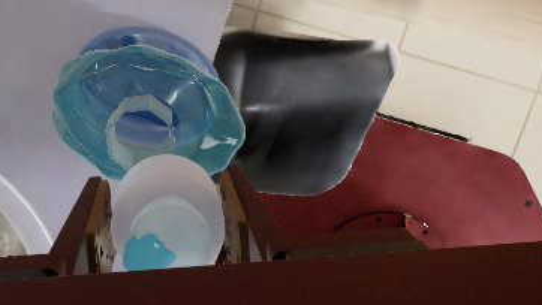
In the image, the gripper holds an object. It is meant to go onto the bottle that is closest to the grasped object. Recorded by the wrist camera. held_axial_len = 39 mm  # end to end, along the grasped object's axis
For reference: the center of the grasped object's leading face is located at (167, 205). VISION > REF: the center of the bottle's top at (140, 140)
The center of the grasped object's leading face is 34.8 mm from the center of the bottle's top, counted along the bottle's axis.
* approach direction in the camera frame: [0.03, -0.14, 0.99]
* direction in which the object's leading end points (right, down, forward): [0.03, -0.06, 1.00]
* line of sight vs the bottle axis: 16°

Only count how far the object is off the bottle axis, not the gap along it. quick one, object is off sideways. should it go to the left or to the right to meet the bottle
to the left

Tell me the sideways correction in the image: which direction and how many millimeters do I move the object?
Left, 10 mm

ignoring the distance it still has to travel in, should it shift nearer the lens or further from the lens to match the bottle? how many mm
nearer the lens, 10 mm

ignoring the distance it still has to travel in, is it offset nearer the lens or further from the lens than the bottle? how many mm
further from the lens, 10 mm

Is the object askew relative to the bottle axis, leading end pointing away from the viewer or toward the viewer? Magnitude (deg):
4° away

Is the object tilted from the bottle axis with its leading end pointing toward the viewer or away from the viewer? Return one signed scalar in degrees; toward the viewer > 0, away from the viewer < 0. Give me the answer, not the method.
-4
